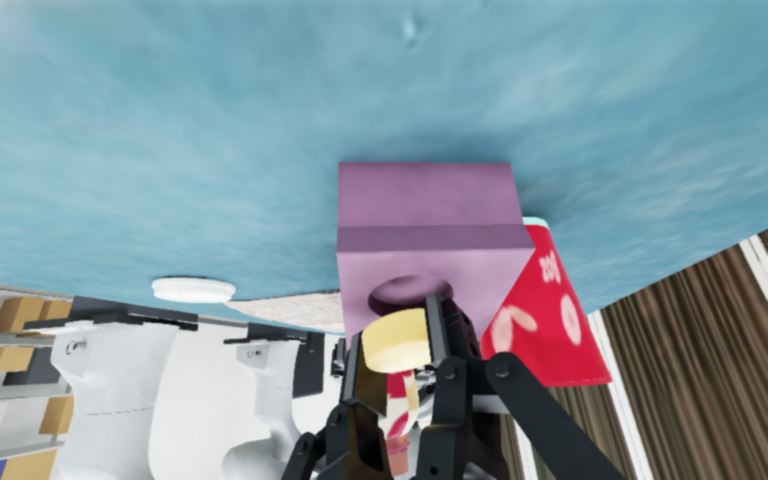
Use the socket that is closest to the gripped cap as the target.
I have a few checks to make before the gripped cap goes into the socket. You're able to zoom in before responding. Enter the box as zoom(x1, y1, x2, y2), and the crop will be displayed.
zoom(300, 190, 520, 410)
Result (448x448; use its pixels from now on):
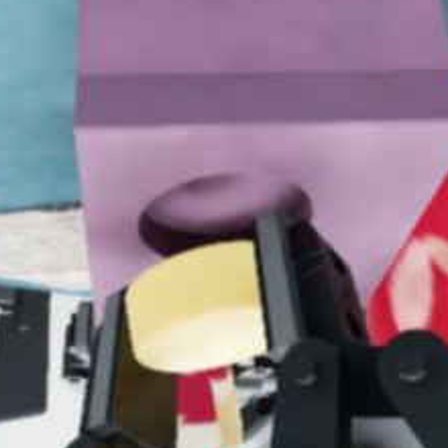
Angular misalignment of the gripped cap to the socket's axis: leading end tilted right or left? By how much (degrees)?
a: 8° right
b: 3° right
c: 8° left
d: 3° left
c
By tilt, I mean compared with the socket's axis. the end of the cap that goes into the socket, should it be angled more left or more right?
right
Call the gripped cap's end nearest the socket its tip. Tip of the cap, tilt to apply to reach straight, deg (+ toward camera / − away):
-4°
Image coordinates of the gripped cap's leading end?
[204, 276]
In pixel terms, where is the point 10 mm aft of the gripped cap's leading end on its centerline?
[214, 315]
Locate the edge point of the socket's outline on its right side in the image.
[313, 213]
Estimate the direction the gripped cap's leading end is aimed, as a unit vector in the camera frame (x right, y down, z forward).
[-0.20, -0.76, 0.62]
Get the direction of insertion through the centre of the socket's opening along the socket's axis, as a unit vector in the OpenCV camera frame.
[-0.07, -0.74, 0.67]
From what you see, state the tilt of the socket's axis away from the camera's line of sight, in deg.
59°
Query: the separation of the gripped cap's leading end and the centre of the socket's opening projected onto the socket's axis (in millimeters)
12.4 mm
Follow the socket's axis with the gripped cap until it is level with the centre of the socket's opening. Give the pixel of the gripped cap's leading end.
[199, 231]
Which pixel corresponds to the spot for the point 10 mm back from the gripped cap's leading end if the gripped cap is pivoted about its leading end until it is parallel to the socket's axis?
[208, 315]
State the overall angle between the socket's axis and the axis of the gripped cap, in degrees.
8°
